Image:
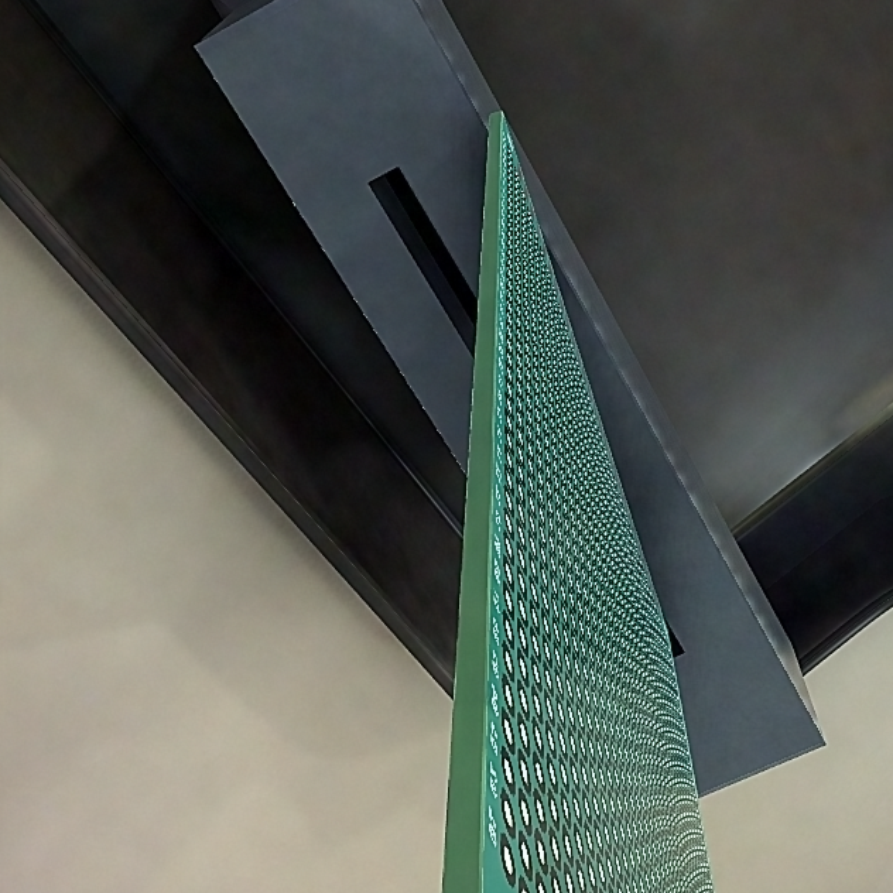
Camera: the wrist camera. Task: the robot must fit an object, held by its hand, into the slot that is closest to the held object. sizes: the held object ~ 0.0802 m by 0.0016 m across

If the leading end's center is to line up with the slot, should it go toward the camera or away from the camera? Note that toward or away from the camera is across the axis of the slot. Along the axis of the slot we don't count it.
away
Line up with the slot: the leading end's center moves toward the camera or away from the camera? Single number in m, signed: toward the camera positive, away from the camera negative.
-0.0054
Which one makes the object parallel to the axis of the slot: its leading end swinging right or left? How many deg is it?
left, 0.9 degrees
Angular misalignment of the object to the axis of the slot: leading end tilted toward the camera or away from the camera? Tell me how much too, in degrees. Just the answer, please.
toward, 0.6 degrees
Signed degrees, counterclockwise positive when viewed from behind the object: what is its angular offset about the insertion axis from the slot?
-10.9
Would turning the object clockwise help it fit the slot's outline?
No.
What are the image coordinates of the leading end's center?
x=587, y=398
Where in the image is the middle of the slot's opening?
x=540, y=439
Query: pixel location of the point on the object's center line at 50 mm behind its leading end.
x=615, y=630
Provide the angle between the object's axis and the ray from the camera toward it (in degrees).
26.9 degrees
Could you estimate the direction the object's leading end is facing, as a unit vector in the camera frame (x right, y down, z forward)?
[-0.02, -0.42, 0.91]
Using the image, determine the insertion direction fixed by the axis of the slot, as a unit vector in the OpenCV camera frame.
[-0.03, -0.41, 0.91]
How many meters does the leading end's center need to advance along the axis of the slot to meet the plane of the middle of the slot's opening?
0.0004 m
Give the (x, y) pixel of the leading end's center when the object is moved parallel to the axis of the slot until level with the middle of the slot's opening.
x=587, y=397
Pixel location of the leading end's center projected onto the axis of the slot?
x=540, y=440
